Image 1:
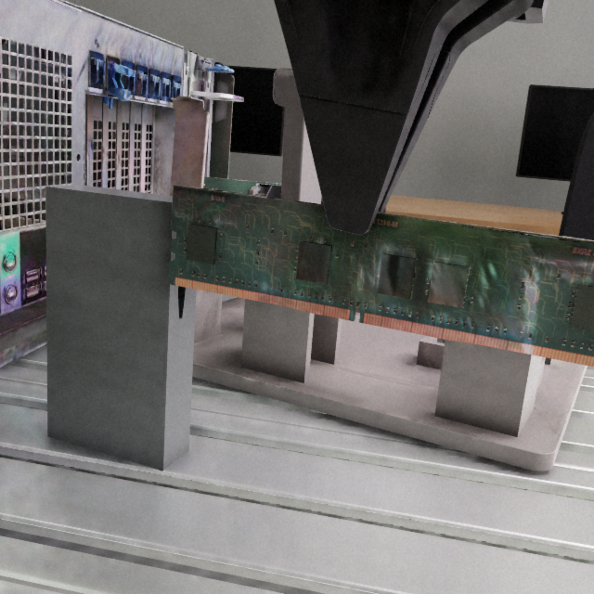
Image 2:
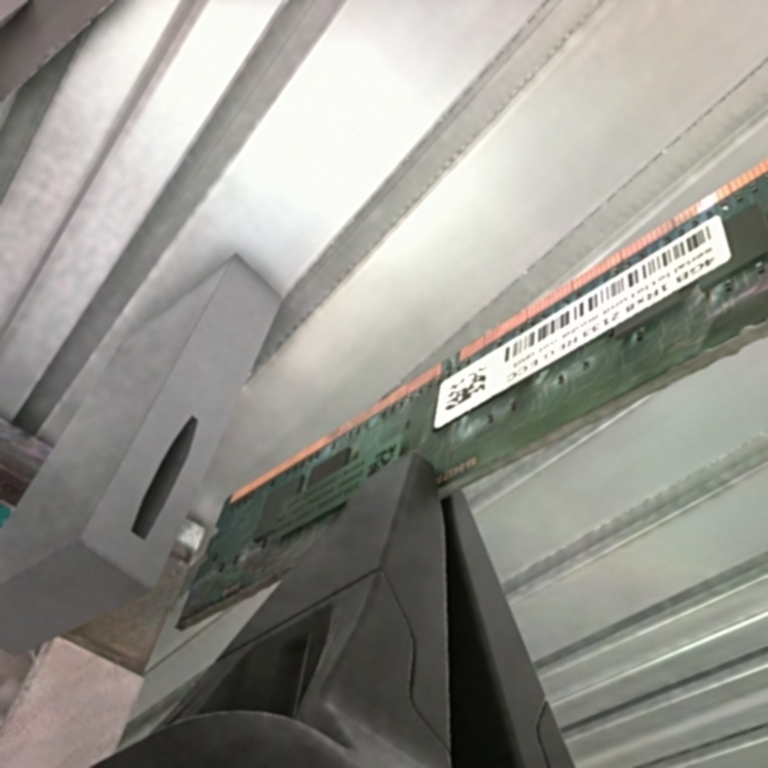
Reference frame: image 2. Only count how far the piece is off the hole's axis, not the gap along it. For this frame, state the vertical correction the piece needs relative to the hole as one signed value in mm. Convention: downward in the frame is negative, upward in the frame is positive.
+18.4 mm

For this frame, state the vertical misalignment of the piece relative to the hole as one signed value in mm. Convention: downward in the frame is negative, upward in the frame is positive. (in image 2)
-18.4 mm

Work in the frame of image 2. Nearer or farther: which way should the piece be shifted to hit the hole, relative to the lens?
Farther

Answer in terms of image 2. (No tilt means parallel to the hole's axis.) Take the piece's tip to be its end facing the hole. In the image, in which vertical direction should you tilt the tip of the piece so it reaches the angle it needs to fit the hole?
Up

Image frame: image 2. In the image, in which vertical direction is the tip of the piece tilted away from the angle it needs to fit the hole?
Down

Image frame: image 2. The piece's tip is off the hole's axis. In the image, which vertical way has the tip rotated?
Down
